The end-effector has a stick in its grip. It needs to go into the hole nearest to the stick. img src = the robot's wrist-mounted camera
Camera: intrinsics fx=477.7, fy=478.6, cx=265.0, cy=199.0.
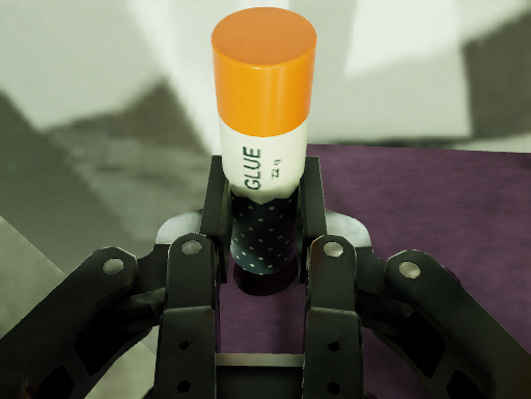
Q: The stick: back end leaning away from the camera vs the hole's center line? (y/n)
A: no

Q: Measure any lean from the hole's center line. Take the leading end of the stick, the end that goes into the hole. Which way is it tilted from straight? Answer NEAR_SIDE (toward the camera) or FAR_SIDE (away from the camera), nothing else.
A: FAR_SIDE

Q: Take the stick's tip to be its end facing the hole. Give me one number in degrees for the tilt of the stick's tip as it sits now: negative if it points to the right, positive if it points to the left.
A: +11°

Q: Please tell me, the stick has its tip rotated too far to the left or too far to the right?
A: Too far to the left.

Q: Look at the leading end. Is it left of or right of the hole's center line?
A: right

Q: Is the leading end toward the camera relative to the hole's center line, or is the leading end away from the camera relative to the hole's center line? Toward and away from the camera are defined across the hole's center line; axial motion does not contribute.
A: away

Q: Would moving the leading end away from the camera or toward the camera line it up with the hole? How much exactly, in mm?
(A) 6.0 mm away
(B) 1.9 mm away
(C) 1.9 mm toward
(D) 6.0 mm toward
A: D
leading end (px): (263, 246)
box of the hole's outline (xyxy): [233, 239, 300, 296]
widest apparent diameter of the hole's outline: 69 px
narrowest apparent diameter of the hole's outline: 54 px
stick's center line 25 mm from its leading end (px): (262, 208)
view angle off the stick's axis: 33 degrees
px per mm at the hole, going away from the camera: 2.0
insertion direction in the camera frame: [0.25, 0.69, 0.68]
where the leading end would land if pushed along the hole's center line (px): (266, 254)
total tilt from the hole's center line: 16 degrees
